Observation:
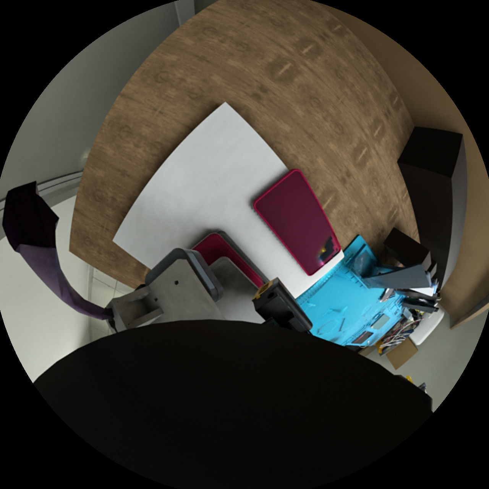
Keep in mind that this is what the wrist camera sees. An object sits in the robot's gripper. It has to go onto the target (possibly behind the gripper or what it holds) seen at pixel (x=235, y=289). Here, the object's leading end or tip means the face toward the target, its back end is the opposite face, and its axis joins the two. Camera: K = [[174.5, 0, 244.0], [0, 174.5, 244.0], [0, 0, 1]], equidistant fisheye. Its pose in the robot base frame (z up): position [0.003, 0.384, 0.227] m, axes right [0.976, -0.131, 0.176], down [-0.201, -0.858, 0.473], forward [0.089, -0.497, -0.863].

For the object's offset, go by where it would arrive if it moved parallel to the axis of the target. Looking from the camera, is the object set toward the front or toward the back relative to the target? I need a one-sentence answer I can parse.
It is set toward the back.
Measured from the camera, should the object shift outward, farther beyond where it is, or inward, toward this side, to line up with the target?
Inward
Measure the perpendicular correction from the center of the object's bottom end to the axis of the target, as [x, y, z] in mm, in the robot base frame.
[-0.1, 4.5, 0.0]
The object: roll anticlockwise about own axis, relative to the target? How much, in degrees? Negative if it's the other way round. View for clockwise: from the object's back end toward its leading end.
-1
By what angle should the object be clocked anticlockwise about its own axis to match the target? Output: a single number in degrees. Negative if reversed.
1
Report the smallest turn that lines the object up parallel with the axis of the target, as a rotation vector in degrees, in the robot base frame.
[0, -5, 0]
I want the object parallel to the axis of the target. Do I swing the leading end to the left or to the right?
right
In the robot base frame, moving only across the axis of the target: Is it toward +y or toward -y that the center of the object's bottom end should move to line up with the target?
+y
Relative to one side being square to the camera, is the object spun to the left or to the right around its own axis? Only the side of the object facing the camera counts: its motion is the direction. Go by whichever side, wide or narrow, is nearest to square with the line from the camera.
left
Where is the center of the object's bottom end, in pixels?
(239, 306)
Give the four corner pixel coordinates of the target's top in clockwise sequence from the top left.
(172, 268), (216, 233), (283, 302), (248, 323)
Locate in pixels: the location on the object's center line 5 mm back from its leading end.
(240, 309)
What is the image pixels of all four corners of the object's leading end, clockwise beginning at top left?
(175, 292), (224, 253), (285, 313), (248, 337)
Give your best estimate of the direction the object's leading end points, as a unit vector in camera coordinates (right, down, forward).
[-0.26, -0.45, 0.85]
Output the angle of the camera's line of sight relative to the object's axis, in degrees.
49
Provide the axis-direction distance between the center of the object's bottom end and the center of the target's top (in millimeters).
26
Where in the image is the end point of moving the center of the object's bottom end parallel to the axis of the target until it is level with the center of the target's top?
(236, 291)
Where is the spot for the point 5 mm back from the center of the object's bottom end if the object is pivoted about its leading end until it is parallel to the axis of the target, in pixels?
(239, 309)
